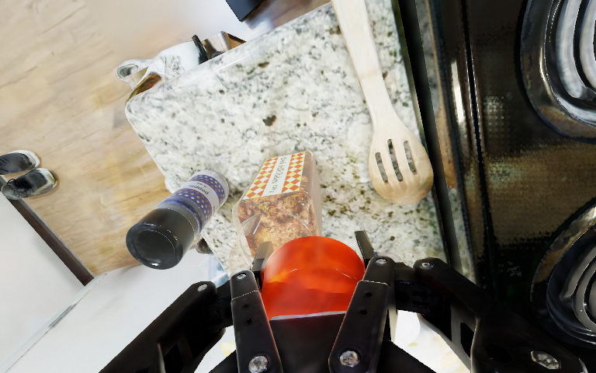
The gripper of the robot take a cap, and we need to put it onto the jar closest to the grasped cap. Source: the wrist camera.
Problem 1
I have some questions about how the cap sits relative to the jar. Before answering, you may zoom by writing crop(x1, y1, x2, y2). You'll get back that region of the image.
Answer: crop(130, 43, 460, 373)
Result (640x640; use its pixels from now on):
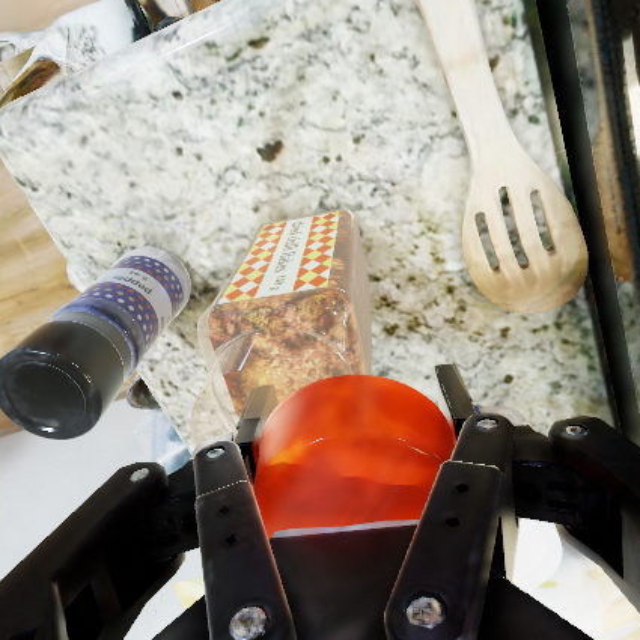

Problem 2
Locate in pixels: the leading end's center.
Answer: (356, 452)

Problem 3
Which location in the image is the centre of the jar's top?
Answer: (272, 437)

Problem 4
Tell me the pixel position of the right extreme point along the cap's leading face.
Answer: (452, 462)

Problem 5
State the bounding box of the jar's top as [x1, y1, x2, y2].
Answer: [189, 367, 355, 498]

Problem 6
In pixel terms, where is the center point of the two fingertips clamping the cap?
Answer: (355, 396)

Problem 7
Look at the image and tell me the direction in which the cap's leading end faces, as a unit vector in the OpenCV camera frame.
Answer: [0.04, -0.42, 0.91]

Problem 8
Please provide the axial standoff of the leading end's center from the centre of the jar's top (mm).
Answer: 3.3 mm

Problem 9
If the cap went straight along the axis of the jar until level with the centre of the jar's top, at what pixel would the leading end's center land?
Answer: (356, 444)

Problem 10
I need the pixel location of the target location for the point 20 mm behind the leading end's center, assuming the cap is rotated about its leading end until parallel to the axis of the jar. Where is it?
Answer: (356, 509)

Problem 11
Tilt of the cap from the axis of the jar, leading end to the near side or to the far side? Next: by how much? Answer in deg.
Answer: 0 deg

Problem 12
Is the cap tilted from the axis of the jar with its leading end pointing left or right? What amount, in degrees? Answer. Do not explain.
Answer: Left, 1 deg

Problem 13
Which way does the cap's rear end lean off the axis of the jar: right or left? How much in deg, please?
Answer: Right, 1 deg

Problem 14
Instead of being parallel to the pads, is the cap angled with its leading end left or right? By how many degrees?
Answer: 0 deg
